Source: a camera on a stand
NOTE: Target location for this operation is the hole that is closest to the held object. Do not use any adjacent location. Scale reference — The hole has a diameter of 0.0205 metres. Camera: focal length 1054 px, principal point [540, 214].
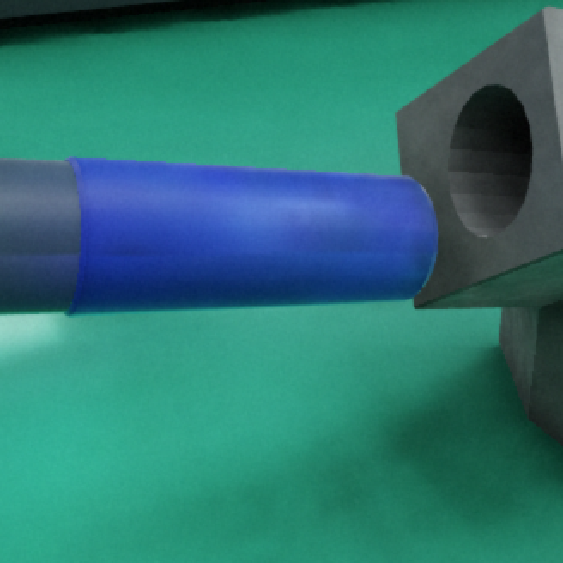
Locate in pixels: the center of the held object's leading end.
[410, 238]
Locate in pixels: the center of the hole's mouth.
[487, 160]
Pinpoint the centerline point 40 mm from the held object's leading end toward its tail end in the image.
[88, 236]
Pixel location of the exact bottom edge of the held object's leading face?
[408, 300]
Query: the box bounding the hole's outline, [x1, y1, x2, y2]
[448, 84, 532, 236]
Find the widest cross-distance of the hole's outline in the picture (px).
153 px
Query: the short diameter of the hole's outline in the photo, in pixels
83 px
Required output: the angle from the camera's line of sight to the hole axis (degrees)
57.1 deg
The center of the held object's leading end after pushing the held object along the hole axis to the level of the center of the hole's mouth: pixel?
[470, 239]
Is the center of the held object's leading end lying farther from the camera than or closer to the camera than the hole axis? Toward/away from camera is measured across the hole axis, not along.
Farther
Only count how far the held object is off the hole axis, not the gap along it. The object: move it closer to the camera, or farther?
Closer
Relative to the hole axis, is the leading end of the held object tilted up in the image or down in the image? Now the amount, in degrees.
Up, 1.1 deg
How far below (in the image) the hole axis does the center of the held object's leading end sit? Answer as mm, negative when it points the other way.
+11
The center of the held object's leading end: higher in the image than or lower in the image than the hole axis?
Lower
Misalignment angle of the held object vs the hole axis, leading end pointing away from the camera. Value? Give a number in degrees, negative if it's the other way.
-0.7
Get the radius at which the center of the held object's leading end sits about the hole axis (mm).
11 mm
